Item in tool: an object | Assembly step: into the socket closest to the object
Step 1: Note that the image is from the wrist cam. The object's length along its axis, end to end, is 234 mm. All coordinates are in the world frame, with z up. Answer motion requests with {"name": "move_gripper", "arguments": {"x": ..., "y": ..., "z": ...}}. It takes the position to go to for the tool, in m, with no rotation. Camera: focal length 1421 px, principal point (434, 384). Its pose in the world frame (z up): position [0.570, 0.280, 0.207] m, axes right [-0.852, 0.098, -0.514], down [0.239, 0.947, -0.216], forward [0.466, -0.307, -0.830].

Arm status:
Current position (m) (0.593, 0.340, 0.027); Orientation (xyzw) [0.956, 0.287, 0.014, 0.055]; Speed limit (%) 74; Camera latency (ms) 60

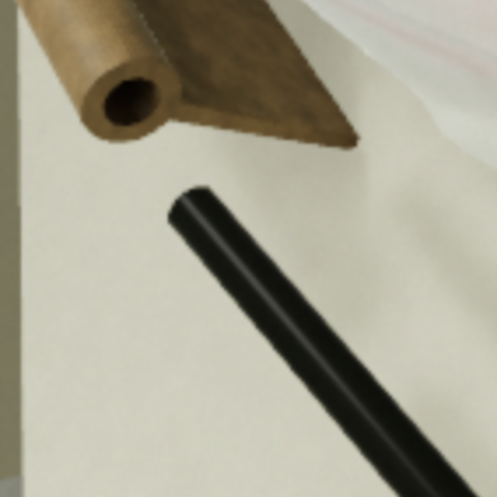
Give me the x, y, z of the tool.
(0.593, 0.340, 0.027)
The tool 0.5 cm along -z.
{"name": "move_gripper", "arguments": {"x": 0.593, "y": 0.340, "z": 0.022}}
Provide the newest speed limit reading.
74%
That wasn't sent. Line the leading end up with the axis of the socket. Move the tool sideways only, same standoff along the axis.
{"name": "move_gripper", "arguments": {"x": 0.592, "y": 0.340, "z": 0.029}}
